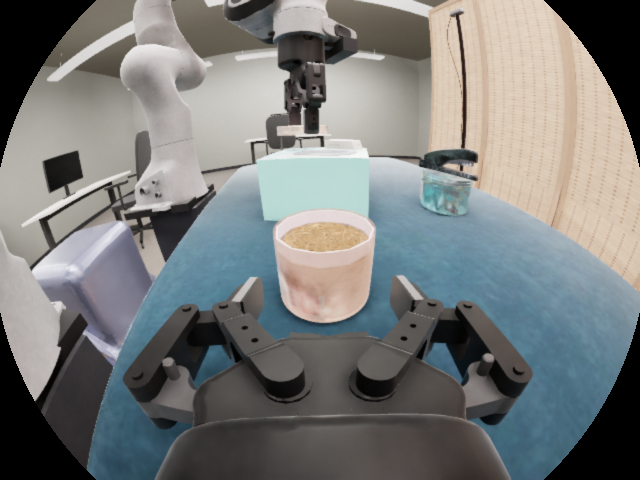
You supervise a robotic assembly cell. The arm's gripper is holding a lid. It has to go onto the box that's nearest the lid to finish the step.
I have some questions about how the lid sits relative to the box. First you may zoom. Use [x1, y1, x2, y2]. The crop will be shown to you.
[130, 40, 400, 310]
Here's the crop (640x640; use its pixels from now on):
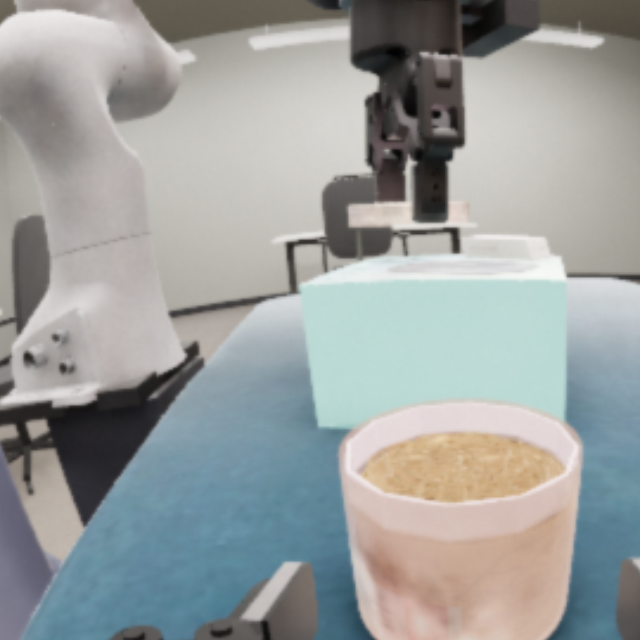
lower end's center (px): [409, 223]
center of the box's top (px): [449, 262]
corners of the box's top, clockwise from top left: [298, 283], [375, 256], [560, 254], [566, 278]
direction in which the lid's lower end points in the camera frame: [0.01, 0.88, 0.47]
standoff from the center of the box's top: 3.04 cm
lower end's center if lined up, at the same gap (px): [447, 221]
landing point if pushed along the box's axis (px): [411, 266]
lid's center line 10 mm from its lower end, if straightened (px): [408, 209]
